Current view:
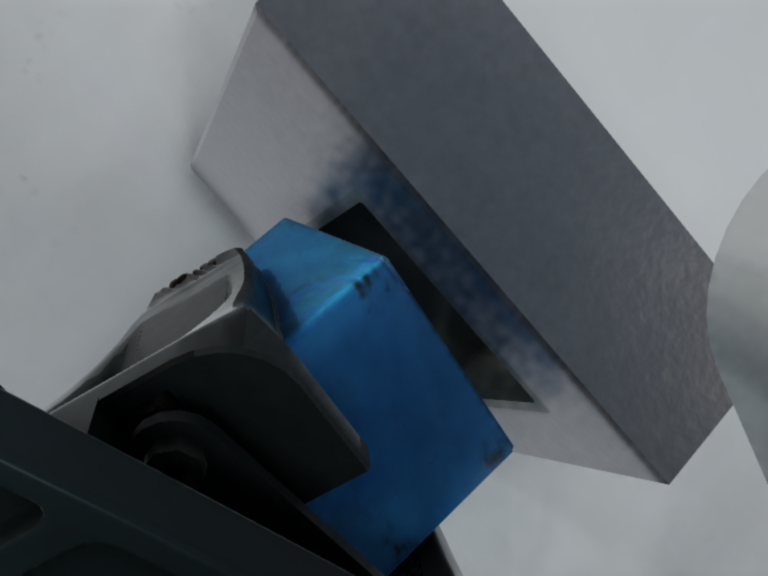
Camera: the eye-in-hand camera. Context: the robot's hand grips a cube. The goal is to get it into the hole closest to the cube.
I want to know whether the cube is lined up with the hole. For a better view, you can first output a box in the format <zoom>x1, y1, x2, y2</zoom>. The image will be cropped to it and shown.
<zoom>170, 136, 610, 576</zoom>
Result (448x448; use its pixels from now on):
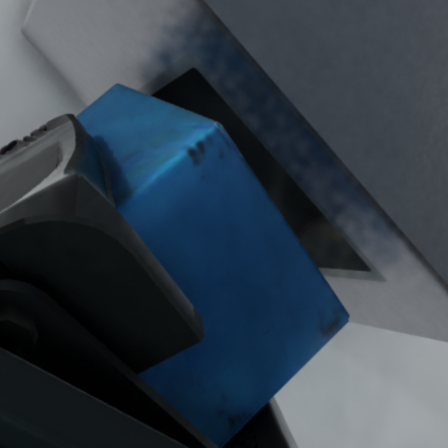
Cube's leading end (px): [228, 192]
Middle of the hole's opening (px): [239, 180]
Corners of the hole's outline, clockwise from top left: [132, 107], [194, 66], [373, 272], [272, 263]
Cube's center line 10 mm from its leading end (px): [191, 225]
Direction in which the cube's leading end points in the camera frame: [0.74, -0.64, 0.22]
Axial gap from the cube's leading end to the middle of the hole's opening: 5.5 mm
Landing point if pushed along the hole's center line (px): [247, 174]
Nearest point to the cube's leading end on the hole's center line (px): [221, 198]
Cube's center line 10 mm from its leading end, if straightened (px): [193, 226]
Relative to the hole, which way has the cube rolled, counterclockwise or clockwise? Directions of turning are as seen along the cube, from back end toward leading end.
Clockwise
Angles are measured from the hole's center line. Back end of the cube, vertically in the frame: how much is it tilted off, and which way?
3.2°, up
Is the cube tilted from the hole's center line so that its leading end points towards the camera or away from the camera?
Towards
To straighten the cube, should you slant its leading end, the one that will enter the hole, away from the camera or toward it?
away
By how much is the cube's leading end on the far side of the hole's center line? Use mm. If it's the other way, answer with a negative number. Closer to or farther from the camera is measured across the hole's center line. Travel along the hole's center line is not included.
-7.0
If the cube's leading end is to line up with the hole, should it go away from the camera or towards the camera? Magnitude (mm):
7.0 mm away
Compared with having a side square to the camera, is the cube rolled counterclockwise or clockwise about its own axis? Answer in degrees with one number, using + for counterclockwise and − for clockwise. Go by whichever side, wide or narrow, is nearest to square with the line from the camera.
-29.0
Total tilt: 5.0°
